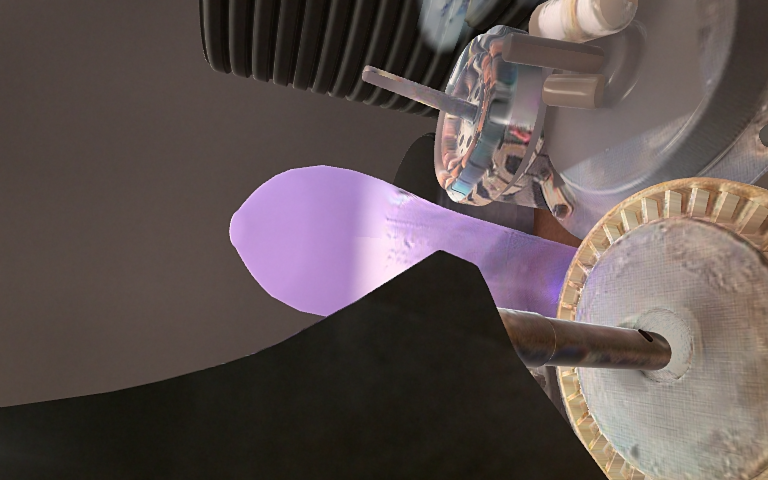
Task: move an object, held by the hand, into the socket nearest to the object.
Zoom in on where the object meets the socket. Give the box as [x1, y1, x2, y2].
[480, 210, 730, 460]
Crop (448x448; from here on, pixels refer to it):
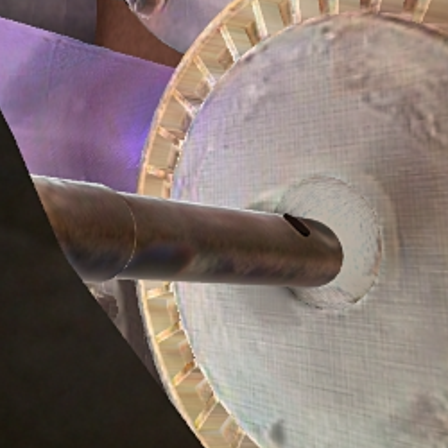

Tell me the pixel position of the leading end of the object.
[307, 252]

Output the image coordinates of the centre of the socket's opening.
[321, 241]

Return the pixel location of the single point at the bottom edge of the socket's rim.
[322, 309]

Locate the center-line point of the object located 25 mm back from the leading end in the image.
[242, 246]

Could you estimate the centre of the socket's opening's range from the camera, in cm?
20.3 cm

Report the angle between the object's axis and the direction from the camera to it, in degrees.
25.1

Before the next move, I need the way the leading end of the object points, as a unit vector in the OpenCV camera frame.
[0.82, 0.18, 0.55]

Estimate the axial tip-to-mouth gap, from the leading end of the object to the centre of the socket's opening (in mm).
5.5

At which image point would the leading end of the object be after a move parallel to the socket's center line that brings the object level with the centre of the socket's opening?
[328, 254]

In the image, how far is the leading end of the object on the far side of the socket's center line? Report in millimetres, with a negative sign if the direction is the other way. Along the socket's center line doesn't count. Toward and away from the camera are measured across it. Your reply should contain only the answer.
-1.7

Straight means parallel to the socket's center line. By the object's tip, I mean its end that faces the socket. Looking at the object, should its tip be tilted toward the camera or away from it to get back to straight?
toward

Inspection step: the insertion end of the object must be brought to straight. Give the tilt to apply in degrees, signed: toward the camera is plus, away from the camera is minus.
18.7°

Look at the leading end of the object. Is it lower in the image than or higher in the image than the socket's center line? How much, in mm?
2.5 mm lower

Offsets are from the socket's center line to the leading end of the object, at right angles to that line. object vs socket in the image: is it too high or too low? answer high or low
low
